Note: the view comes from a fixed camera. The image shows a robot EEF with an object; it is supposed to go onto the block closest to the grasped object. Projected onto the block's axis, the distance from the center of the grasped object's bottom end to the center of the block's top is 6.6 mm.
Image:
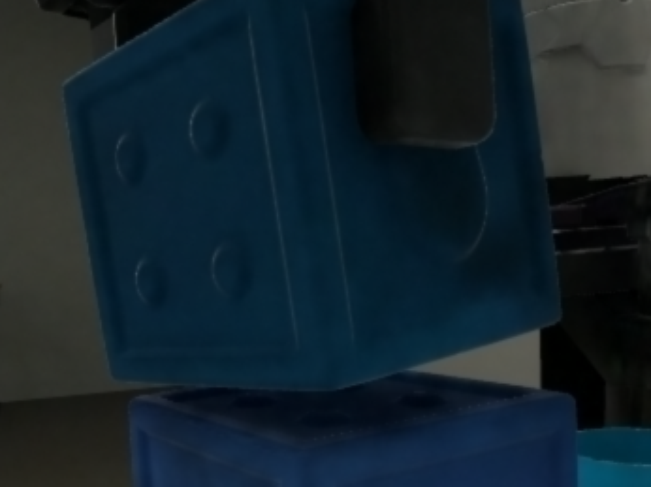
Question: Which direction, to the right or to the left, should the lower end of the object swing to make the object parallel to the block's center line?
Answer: left
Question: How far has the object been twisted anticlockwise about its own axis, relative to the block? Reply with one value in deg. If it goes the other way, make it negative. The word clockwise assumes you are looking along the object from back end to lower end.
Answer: 8
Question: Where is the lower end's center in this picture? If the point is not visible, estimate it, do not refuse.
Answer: [326, 355]
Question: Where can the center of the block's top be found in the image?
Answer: [333, 394]
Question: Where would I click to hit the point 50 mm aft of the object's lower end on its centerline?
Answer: [283, 58]
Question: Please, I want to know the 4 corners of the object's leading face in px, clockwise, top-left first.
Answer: [107, 384], [321, 332], [567, 323], [333, 396]
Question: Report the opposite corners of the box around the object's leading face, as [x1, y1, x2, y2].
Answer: [107, 323, 567, 396]
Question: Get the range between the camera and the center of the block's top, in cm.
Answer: 14.1 cm
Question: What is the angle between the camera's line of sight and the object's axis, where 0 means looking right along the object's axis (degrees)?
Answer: 82°
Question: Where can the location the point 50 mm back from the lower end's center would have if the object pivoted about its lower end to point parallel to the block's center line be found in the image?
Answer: [310, 53]
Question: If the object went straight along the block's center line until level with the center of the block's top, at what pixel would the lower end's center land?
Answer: [328, 394]
